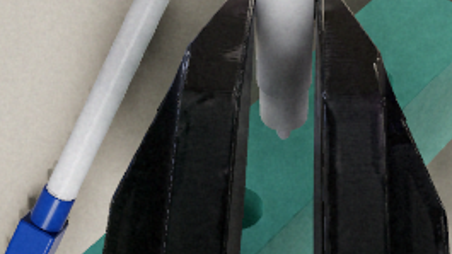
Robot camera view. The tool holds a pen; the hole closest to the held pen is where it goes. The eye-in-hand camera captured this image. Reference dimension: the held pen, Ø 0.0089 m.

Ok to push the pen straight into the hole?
Not yet. Swing the pen's rear end 3° towards the camera, pivoting on its leading end. Shift the pen 8.5 mm left. Then guide it straight in.

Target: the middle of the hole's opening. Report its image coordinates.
(237,208)

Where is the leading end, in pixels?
(283,137)

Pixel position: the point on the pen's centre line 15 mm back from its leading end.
(284,73)

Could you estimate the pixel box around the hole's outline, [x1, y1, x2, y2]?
[211, 187, 263, 229]

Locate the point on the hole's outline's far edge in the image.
(237,186)

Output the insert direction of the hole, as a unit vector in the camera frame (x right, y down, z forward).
[0.05, 0.70, 0.71]

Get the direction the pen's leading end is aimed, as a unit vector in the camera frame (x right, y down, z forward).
[0.04, 0.74, 0.67]

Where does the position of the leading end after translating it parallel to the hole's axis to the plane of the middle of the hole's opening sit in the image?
(283,207)

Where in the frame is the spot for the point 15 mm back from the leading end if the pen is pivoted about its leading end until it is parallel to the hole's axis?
(284,77)

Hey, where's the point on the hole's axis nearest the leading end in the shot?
(234,137)
